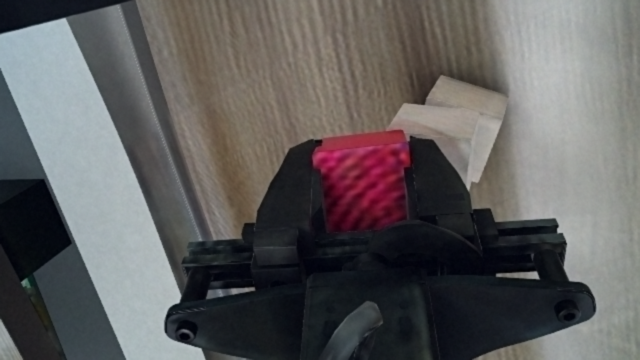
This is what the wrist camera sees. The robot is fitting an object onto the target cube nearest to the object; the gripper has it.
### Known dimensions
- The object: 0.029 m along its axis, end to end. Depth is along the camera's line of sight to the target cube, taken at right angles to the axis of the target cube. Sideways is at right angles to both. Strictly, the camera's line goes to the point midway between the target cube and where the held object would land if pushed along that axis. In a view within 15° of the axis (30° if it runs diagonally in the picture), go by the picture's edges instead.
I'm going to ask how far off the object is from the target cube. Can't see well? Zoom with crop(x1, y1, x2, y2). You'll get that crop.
crop(210, 60, 490, 340)
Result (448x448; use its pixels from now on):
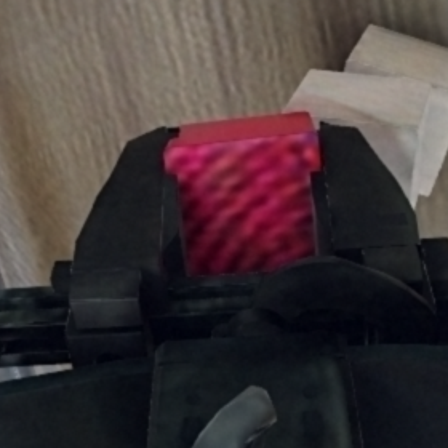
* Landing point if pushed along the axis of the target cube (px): x=265, y=158
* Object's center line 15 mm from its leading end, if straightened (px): x=230, y=214

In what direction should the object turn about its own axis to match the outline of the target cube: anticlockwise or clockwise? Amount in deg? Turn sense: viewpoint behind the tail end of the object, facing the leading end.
10 degrees clockwise

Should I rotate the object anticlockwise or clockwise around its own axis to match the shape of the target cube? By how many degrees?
10 degrees clockwise
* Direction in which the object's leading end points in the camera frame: [0.09, -0.23, 0.97]
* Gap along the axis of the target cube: 13 mm
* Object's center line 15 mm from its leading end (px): x=249, y=199

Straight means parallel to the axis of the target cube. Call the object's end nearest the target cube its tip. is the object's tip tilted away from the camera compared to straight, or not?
yes

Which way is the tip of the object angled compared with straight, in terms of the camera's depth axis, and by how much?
Away from the camera, 19°

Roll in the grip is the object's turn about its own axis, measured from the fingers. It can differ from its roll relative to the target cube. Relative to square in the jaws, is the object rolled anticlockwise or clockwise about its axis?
Anticlockwise
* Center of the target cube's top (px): x=343, y=180
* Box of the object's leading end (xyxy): [176, 109, 322, 253]
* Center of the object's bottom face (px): x=250, y=183
